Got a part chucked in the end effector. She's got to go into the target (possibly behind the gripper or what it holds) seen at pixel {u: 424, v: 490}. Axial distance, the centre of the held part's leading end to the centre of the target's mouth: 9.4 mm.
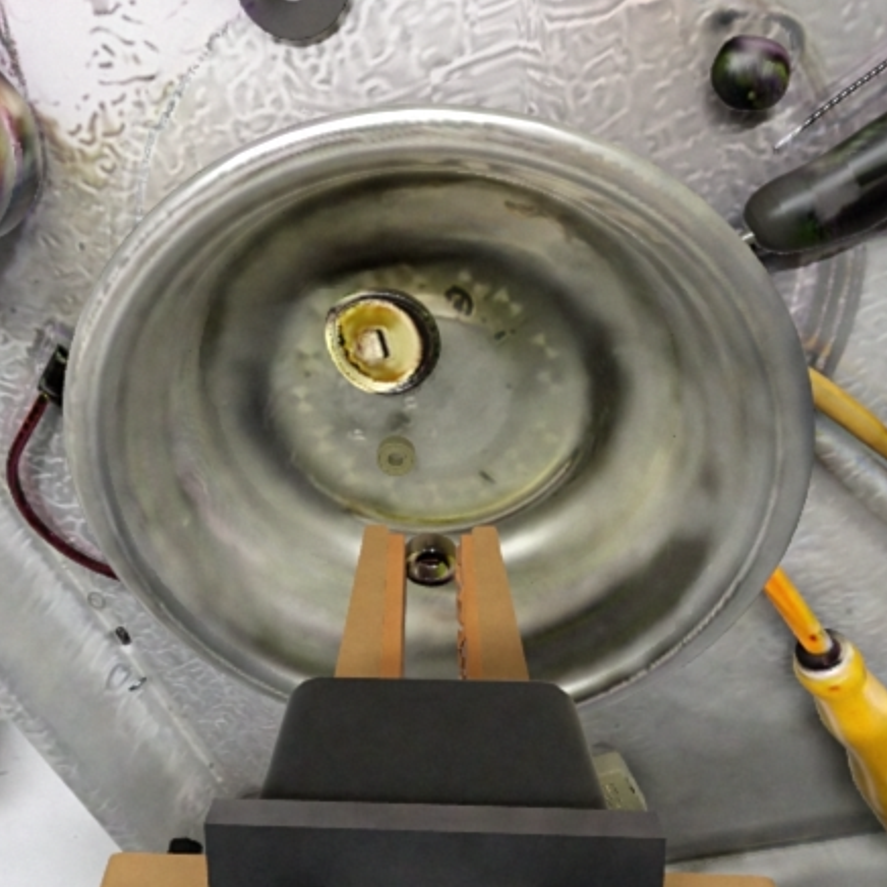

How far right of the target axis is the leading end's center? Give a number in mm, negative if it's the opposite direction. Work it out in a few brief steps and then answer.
Leading end at (430, 551), target at (424, 490)
Gap along the axis ≈ 9.4 mm
Pushed straight in, it lands at (431, 519)
Its miss has a component of 8.1 px right
Scale that way ≈ 5.14 px/mm
Offset = 8.1 / 5.14 = 1.6 mm
=> 1.6
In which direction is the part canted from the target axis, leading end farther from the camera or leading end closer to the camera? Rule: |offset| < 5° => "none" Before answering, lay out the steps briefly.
If it were straight, the part would be seen about 40° from end-on
It's seen about 49° from end-on
Its tail end leans 49 - 40 = 9° farther from the camera, so its leading end points closer to the camera
=> Closer
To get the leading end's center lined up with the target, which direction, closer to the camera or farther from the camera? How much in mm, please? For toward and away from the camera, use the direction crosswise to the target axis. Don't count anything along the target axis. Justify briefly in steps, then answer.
Leading end at (430, 551), target at (424, 490)
Gap along the axis ≈ 9.4 mm
Pushed straight in, it lands at (431, 519)
Its miss has a component of 28.5 px farther from the camera
Scale that way ≈ 4.18 px/mm
Offset = 28.5 / 4.18 = 6.8 mm
=> Closer, 6.8 mm
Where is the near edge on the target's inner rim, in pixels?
(435, 141)
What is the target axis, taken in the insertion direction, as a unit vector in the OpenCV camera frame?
[0.08, -0.43, 0.90]
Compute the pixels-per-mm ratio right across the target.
5.2
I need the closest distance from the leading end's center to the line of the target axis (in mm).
7.0 mm
